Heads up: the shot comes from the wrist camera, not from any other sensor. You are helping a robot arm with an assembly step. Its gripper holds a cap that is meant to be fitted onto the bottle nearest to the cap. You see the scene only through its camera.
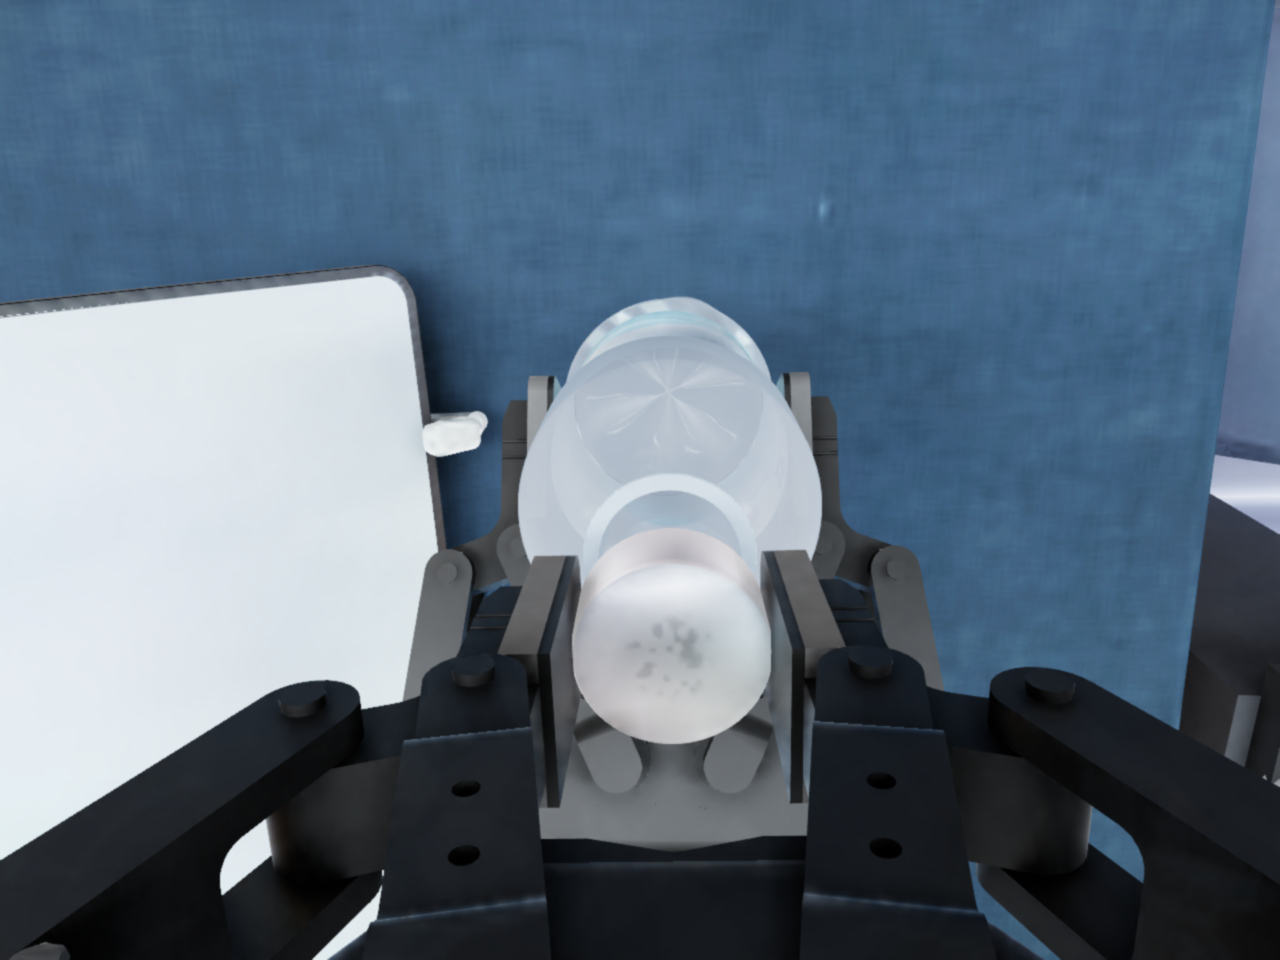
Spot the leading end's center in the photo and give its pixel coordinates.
(670, 615)
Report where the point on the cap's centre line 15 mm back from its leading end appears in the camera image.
(671, 657)
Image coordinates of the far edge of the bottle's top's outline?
(670, 637)
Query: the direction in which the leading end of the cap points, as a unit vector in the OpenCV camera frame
[0.02, -0.29, 0.96]
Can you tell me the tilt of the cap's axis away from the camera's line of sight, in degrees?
24 degrees
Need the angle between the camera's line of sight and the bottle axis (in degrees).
22 degrees
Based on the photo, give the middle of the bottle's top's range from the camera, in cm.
17.8 cm
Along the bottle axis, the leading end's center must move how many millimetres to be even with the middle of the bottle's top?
17.9 mm
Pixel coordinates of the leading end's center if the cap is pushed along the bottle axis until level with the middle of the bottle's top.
(670, 572)
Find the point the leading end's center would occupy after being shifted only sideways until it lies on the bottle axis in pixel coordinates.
(669, 599)
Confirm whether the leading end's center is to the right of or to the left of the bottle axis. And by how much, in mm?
right, 0.1 mm
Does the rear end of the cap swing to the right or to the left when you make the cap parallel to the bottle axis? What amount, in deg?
left, 1 degree
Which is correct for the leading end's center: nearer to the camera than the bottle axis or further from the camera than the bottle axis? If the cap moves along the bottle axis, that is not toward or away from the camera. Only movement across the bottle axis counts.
further
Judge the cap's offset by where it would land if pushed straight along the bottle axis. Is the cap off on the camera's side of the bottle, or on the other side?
the other side
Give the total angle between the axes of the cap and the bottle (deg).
1 degree
